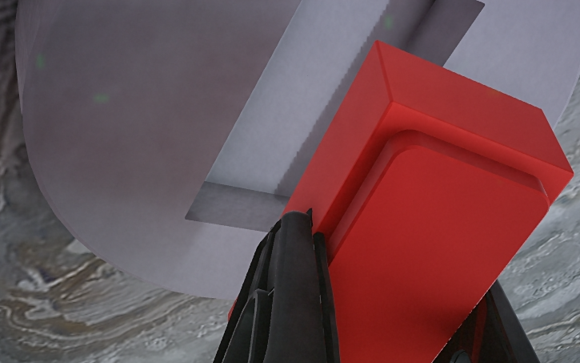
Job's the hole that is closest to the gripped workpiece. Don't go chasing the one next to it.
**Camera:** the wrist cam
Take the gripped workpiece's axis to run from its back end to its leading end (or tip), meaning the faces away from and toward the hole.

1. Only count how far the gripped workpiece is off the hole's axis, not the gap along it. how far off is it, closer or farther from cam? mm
closer, 1.7 mm
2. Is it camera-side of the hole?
Yes.
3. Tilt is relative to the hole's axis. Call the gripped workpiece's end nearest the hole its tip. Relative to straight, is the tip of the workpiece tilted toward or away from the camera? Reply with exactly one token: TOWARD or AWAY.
AWAY
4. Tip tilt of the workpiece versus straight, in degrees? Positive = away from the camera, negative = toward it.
+14°
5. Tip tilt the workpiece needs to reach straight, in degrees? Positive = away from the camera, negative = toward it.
-14°
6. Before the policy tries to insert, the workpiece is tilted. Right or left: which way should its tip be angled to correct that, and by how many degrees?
Left, 9 degrees
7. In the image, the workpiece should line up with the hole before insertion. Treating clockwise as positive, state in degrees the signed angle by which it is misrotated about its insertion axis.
-2°
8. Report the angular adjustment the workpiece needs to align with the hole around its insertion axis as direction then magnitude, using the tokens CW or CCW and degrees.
CW 2
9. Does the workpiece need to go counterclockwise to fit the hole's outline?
No
